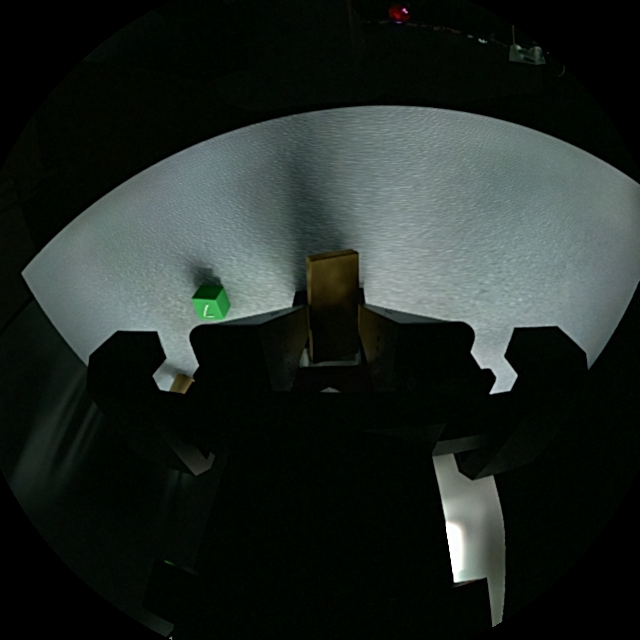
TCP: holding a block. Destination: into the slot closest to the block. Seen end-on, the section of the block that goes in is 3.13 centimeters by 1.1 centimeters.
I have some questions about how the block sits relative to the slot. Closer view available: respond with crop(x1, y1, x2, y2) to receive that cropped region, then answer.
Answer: crop(240, 220, 400, 380)
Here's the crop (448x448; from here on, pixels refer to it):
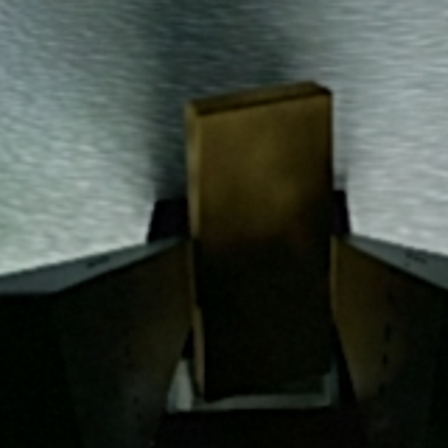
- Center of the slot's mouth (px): (253, 382)
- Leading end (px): (263, 377)
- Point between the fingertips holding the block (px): (269, 249)
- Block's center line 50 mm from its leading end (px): (249, 179)
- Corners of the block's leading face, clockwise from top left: (195, 378), (315, 350), (331, 375), (205, 405)
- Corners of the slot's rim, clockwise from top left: (182, 359), (326, 354), (329, 406), (175, 410)
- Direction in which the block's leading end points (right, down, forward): [0.08, 0.87, 0.48]
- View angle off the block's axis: 53 degrees
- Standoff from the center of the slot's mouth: 4.7 mm
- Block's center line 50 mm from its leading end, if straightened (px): (243, 204)
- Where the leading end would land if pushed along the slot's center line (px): (264, 389)
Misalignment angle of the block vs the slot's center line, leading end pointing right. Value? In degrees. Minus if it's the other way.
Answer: -2
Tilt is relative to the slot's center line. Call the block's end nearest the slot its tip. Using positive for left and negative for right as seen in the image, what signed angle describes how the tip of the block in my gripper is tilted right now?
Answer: 2°
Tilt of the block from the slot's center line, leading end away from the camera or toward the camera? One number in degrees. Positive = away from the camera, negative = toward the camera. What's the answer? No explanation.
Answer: -12
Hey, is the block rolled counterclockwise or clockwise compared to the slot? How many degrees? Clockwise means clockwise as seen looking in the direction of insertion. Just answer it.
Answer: Counterclockwise, 20 degrees
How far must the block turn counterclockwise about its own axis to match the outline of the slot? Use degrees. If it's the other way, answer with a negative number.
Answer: -20
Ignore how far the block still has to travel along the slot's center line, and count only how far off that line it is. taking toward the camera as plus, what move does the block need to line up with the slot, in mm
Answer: -2.9 mm
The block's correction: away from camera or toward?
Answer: Away from the camera.
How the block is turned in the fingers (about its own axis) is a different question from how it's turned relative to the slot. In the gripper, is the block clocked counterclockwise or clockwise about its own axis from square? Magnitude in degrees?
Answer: Counterclockwise, 19 degrees
